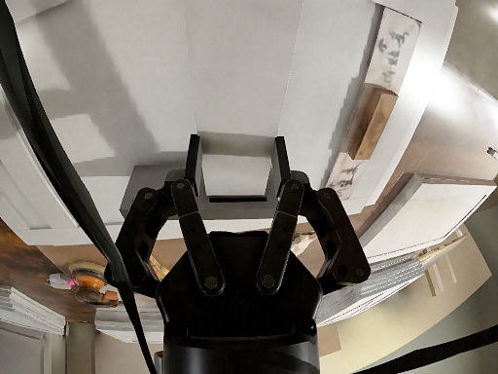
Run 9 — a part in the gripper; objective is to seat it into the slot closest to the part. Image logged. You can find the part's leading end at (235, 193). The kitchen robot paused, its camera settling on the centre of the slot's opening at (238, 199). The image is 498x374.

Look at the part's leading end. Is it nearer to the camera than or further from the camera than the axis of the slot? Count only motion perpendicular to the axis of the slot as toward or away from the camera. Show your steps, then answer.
Leading end at (235, 193), slot at (238, 199)
Gap along the axis ≈ 4.2 mm
Pushed straight in, it lands at (235, 196)
Its miss has a component of 3.8 px further from the camera
Scale that way ≈ 0.81 px/mm
Offset = 3.8 / 0.81 = 4.7 mm
Answer: further
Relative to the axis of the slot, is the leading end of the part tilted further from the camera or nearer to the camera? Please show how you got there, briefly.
If it were straight, the part would be seen about 41° from end-on
It's seen about 32° from end-on
Its rear end leans 41 - 32 = 9° nearer to the camera, so its leading end points further from the camera
Answer: further
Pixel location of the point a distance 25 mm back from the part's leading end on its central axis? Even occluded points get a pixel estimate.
(235, 177)
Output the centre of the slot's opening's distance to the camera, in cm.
22.0 cm
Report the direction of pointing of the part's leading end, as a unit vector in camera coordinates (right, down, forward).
[-0.06, 0.55, 0.83]
